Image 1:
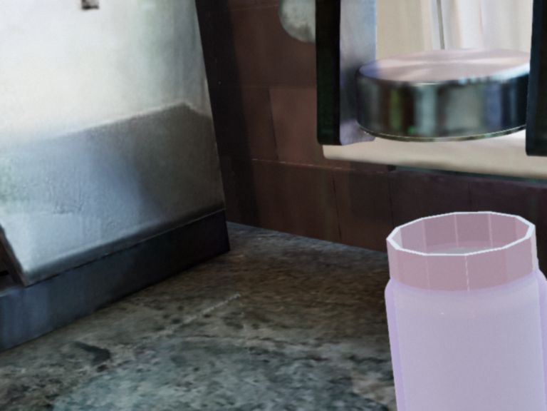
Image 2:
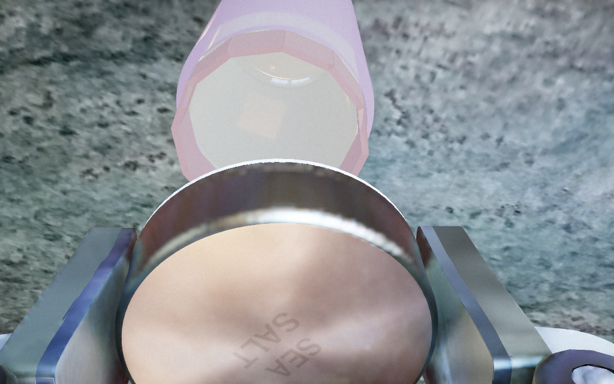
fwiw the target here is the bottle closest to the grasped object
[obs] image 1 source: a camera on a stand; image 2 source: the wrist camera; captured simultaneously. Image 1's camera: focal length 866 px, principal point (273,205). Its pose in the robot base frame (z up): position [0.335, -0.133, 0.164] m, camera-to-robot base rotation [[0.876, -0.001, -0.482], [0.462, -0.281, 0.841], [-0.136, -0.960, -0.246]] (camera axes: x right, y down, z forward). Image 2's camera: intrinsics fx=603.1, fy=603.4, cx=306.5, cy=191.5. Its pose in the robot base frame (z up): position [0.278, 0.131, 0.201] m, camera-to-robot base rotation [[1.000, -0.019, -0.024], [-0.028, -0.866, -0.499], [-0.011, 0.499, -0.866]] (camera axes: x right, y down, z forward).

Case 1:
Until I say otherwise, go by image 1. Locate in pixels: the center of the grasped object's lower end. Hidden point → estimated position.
(448,119)
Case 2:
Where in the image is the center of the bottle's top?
(459,232)
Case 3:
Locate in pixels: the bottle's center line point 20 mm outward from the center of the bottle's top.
(453,158)
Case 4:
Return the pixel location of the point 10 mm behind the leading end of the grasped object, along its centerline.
(447,79)
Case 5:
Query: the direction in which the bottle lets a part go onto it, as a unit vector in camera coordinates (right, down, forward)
[0.14, 0.96, 0.25]
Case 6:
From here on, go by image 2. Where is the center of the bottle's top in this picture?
(270,141)
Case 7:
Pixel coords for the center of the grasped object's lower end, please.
(277,281)
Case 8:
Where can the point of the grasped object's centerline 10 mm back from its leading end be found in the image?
(278,328)
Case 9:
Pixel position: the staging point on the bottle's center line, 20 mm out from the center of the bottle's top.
(263,192)
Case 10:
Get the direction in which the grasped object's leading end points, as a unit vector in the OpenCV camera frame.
[-0.06, -0.53, 0.84]
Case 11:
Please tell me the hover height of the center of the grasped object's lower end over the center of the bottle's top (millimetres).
32 mm
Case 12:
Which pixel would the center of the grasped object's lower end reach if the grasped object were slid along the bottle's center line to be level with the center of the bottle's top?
(286,182)
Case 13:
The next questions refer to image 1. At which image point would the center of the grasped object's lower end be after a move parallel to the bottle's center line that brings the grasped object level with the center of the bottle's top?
(459,243)
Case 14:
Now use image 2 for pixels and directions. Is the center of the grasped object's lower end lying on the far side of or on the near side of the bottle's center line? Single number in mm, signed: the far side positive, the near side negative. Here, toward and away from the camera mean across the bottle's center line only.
9
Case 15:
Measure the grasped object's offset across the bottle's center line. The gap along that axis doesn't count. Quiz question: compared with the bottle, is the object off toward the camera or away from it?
Away from it
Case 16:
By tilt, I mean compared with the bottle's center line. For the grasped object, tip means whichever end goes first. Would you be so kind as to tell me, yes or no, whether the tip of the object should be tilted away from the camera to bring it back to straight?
Yes
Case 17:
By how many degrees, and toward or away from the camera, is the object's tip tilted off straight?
2 degrees, toward the camera.
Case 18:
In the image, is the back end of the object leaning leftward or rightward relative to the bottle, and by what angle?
Rightward, 4°
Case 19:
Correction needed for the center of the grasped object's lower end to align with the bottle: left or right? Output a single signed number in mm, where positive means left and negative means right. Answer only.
4
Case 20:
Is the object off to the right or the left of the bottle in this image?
The right
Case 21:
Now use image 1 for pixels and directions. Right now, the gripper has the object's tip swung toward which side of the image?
Left
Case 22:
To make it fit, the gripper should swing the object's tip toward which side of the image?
Right
